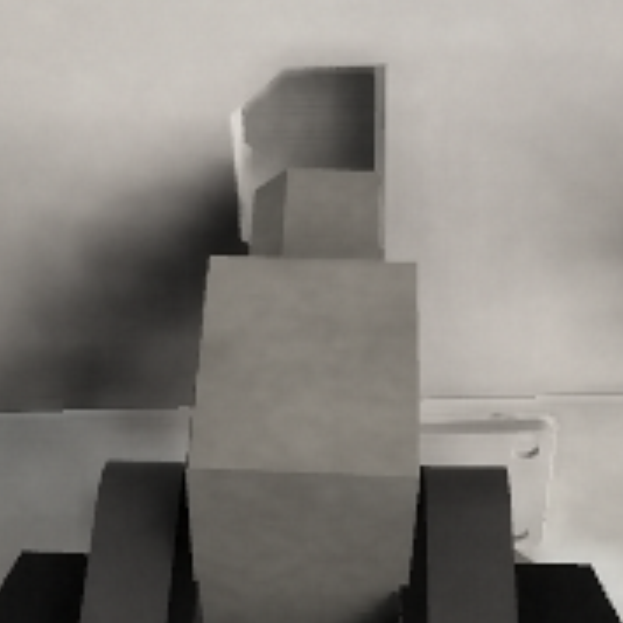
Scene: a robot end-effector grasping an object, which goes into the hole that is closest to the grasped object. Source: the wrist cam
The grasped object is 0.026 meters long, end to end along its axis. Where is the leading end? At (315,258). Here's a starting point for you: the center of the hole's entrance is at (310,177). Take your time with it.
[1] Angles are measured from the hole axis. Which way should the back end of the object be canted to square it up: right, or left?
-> It should be canted right.
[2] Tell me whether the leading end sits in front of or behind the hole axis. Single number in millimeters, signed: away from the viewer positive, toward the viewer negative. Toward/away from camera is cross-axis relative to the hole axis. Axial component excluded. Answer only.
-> 2.2
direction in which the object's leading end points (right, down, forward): [0.06, -0.76, 0.65]
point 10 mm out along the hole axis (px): (313,279)
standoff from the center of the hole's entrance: 5.8 mm
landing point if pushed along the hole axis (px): (313,201)
